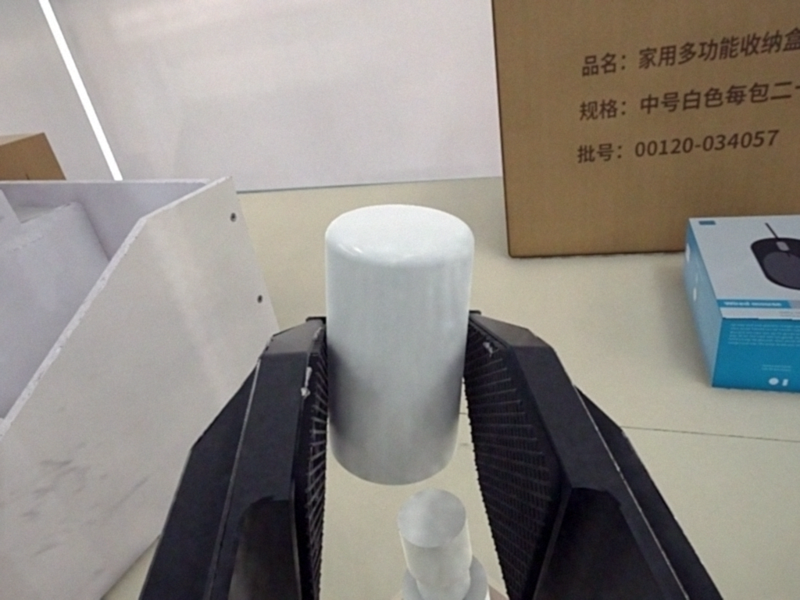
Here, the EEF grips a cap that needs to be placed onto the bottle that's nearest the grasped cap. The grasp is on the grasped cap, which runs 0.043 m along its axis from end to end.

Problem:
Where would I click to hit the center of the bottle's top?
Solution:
(430, 513)
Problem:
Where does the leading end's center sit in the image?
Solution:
(393, 438)
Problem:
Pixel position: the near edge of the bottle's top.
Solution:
(437, 543)
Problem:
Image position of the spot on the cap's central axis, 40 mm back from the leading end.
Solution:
(399, 239)
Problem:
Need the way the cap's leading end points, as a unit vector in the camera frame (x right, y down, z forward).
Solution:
[-0.03, 0.89, 0.46]
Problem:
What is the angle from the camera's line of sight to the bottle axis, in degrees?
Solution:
39°
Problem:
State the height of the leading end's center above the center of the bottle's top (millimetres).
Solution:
22 mm
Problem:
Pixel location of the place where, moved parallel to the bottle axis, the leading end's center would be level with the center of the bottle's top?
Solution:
(410, 514)
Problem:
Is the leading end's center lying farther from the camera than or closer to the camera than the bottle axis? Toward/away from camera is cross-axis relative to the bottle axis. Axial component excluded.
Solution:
farther
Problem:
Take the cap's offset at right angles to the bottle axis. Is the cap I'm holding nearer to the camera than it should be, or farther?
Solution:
It's farther than it should be.
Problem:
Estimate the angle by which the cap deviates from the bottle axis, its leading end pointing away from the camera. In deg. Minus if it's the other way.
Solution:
-1
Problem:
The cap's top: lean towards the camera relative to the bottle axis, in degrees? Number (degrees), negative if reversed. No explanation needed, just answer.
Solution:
-1
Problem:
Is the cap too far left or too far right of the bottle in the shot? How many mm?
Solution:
Left, 4 mm
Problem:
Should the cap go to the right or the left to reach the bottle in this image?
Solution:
The right
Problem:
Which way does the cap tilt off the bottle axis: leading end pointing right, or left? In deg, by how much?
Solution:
left, 11°
